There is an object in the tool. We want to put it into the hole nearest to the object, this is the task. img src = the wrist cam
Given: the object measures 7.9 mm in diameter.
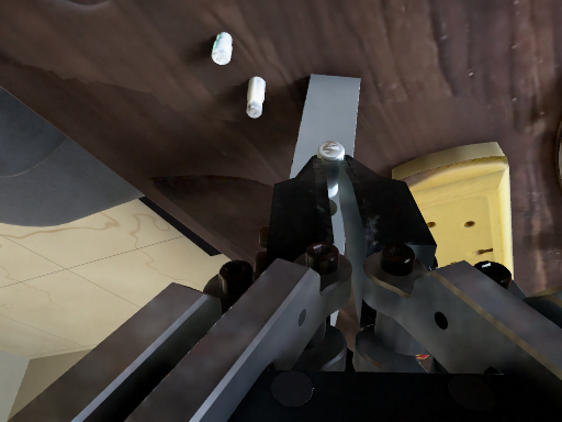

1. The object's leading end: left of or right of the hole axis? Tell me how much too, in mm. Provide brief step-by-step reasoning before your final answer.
Leading end at [327, 191], hole at [325, 207]
Gap along the axis ≈ 18.1 mm
Pushed straight in, it lands at [323, 221]
Its miss has a component of 0.1 px left
Scale that way ≈ 2.71 px/mm
Offset = 0.1 / 2.71 = 0.0 mm
Answer: 0.0 mm

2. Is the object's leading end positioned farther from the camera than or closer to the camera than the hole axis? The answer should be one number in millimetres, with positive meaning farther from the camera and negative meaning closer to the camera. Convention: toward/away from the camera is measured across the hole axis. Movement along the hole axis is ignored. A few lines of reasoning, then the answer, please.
Leading end at [327, 191], hole at [325, 207]
Gap along the axis ≈ 18.1 mm
Pushed straight in, it lands at [323, 221]
Its miss has a component of 14.3 px closer to the camera
Scale that way ≈ 2.19 px/mm
Offset = 14.3 / 2.19 = 6.5 mm
Answer: -6.5

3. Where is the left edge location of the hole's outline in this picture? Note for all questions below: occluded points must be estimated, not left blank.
[313, 206]

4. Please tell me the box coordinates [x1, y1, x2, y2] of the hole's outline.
[313, 198, 337, 217]

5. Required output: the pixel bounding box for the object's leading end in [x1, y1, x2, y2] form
[317, 183, 337, 199]

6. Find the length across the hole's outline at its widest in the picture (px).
24 px

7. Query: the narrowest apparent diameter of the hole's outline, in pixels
19 px

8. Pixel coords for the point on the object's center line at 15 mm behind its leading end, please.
[330, 159]

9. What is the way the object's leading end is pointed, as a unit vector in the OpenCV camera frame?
[0.03, 0.60, 0.80]

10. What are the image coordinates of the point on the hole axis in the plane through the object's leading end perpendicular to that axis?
[329, 176]

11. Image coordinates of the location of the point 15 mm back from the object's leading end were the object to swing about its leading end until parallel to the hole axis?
[330, 160]
